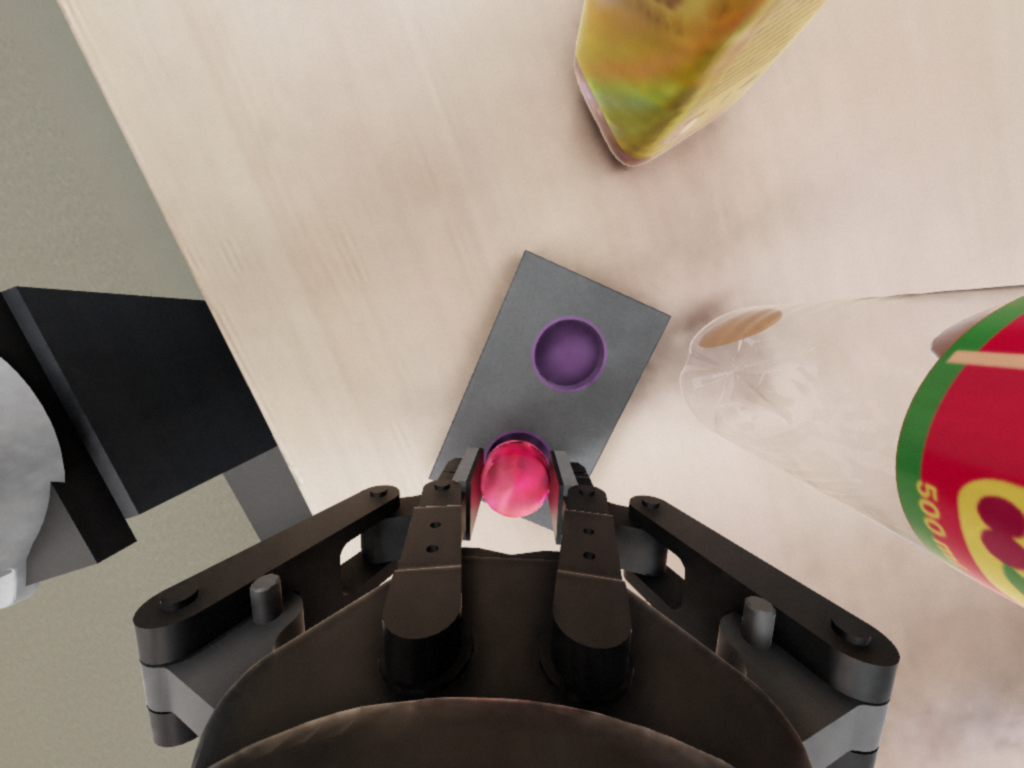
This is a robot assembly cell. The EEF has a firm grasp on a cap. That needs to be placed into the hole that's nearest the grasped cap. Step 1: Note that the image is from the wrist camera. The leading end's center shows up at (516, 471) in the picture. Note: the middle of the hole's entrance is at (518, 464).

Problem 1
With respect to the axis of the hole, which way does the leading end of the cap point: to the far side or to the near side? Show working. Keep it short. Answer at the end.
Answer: Leading end at (516, 471)
10 mm back along its center line: (515, 479)
If it were straight, that would be at (515, 481)
The difference has a component of 1.3 px to the near side
At about 2.16 px/mm, that's 1.3 / 2.16 = 0.6 mm
Its back end leans asin(0.6 / 10) = 3° that way, so its leading end points to the far side
Answer: Far side
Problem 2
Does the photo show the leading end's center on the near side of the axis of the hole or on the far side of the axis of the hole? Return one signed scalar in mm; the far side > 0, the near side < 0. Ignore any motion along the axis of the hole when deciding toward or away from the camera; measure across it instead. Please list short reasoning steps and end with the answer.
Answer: Leading end at (516, 471), hole at (518, 464)
Gap along the axis ≈ 13.7 mm
Pushed straight in, it lands at (516, 460)
Its miss has a component of 3.9 px to the near side
Scale that way ≈ 1.89 px/mm
Offset = 3.9 / 1.89 = 2.1 mm
Answer: -2.1
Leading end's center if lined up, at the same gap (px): (517, 476)
